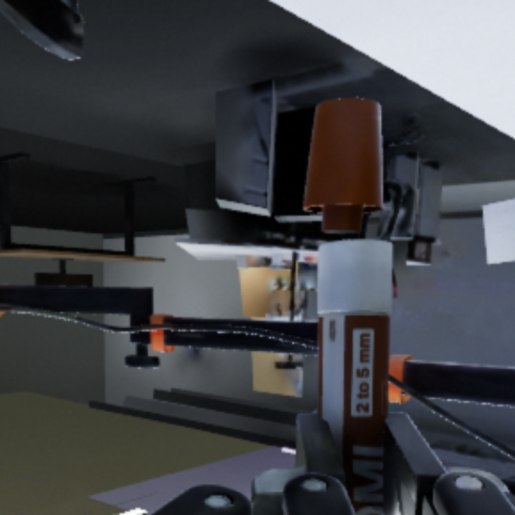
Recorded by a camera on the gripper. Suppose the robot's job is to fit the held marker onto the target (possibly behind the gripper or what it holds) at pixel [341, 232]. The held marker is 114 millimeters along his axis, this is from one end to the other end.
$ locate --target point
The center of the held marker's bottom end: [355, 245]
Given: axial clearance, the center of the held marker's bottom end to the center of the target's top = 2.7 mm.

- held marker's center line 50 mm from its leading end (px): [351, 447]
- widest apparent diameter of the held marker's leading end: 74 px
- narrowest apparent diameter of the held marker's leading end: 11 px
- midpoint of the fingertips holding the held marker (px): [348, 449]
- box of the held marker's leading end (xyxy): [318, 239, 392, 250]
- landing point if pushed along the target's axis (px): [355, 233]
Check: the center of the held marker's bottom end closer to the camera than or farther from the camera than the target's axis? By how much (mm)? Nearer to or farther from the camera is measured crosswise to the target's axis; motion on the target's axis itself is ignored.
Can't tell exactly from this view: probably between 2.0 mm farther and 22.0 mm farther. A closer look or another angle would help.
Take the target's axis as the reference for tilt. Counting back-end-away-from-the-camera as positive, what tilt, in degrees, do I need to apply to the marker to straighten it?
5 degrees
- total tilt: 5 degrees
